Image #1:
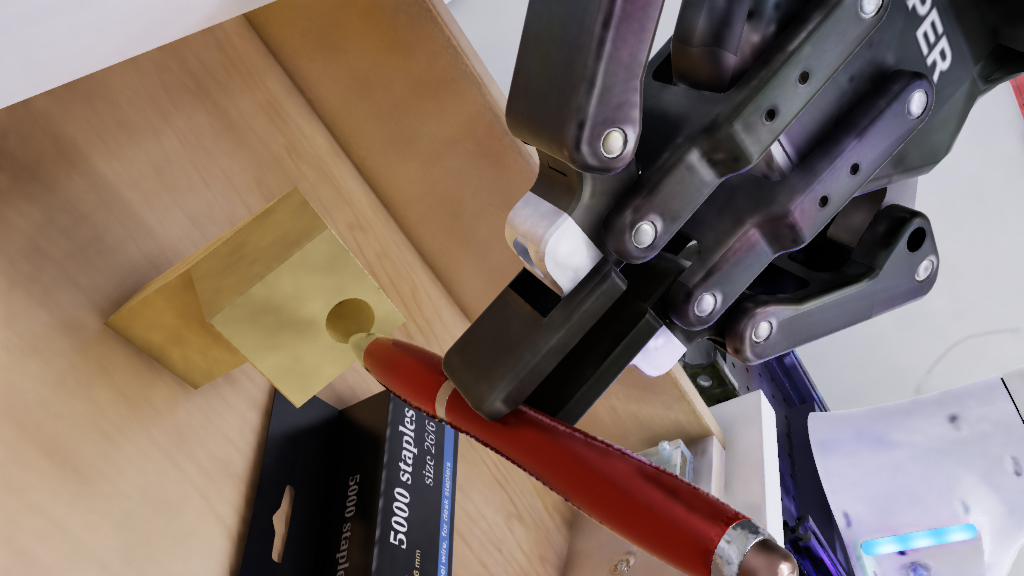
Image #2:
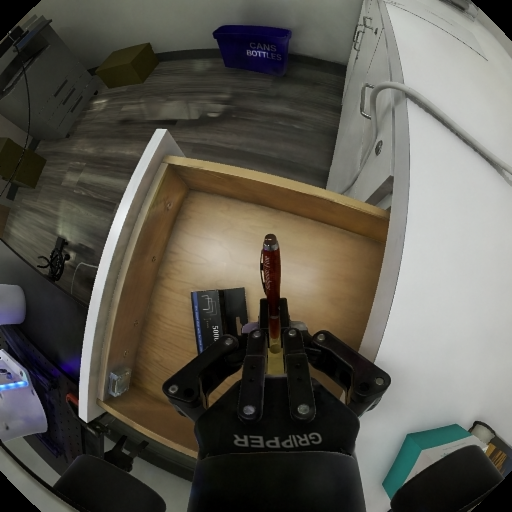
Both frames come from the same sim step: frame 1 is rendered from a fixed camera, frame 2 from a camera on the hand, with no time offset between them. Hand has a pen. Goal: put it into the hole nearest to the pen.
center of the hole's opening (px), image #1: (350, 321)
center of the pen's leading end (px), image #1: (355, 341)
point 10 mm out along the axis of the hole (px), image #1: (360, 336)
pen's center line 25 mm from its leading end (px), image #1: (398, 365)
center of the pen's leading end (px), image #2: (275, 342)
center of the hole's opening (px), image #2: (275, 348)
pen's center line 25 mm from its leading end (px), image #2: (274, 329)
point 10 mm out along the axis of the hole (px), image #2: (275, 342)
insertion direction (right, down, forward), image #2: [0.09, 0.89, 0.44]
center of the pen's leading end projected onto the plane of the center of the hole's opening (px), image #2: (275, 347)
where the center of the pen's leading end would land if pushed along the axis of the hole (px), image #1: (346, 327)
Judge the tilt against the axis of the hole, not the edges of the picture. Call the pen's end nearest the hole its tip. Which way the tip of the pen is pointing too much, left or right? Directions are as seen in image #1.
It points too much to the left.
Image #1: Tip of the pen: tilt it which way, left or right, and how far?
10° to the right
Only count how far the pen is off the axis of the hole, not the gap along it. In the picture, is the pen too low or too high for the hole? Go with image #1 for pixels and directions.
It's too low in the picture.
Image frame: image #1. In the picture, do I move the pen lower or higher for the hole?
Move it higher in the picture.
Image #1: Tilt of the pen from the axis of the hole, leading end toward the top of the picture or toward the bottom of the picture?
down
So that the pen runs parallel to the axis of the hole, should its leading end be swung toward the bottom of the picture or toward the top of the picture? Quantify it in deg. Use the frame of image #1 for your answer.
10° up
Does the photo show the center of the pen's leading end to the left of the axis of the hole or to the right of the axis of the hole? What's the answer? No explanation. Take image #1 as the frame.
left
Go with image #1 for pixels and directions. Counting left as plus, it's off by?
1.4 mm
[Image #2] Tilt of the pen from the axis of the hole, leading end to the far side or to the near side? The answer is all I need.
far side
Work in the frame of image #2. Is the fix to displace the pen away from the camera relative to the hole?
No
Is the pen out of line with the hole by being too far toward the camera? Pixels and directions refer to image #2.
No
